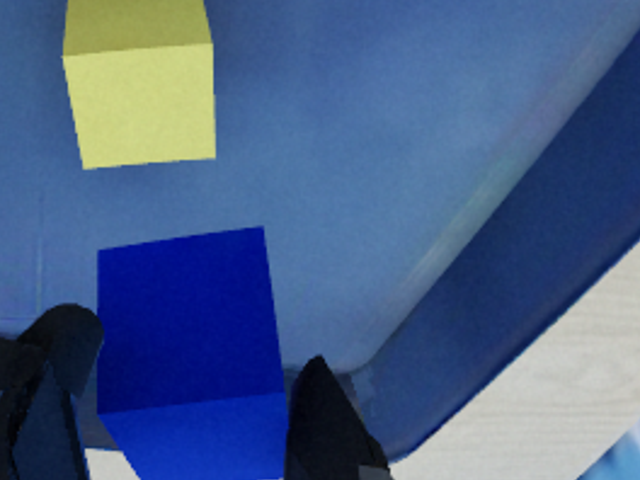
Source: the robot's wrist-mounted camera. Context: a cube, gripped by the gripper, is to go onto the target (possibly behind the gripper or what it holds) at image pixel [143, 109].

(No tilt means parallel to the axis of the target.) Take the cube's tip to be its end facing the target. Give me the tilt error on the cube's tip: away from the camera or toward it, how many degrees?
Toward the camera, 6°
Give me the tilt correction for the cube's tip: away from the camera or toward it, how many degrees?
Away from the camera, 6°
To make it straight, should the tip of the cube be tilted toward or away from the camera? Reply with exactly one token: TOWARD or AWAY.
AWAY
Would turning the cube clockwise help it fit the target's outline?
Yes.
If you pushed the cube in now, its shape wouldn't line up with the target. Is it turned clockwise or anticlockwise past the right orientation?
It's turned anticlockwise past it.
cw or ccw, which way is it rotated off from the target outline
ccw
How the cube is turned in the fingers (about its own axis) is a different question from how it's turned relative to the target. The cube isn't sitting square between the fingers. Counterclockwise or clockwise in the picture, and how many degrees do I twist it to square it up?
Clockwise, 7°
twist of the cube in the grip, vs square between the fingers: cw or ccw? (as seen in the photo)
ccw
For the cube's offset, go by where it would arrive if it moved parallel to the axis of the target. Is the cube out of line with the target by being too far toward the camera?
No
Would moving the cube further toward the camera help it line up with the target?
Yes
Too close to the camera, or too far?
Too far.
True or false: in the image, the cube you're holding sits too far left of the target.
False
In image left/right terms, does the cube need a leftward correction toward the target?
Yes
